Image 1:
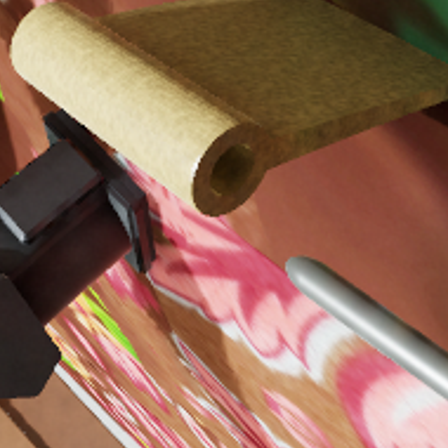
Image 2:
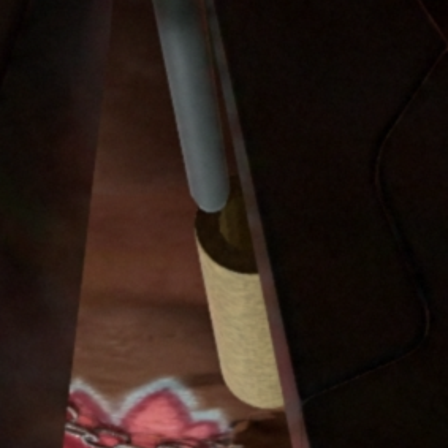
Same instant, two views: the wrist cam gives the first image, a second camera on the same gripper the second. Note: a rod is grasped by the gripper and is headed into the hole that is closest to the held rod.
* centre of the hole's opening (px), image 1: [232, 170]
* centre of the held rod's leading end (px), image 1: [289, 261]
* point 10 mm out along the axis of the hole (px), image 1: [279, 203]
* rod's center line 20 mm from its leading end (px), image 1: [409, 349]
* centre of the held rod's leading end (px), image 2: [212, 204]
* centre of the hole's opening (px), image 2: [250, 222]
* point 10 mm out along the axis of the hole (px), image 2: [246, 187]
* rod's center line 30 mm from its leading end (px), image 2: [189, 66]
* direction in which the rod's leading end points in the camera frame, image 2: [0.17, 0.57, 0.80]
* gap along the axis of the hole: 21.0 mm
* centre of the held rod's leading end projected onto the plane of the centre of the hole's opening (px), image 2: [224, 277]
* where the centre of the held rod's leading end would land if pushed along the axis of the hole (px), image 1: [185, 185]

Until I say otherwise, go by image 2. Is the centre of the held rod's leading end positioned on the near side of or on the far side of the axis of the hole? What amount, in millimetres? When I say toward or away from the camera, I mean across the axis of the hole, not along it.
near side, 7.3 mm

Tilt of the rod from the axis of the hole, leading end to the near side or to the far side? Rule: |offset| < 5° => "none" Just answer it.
none
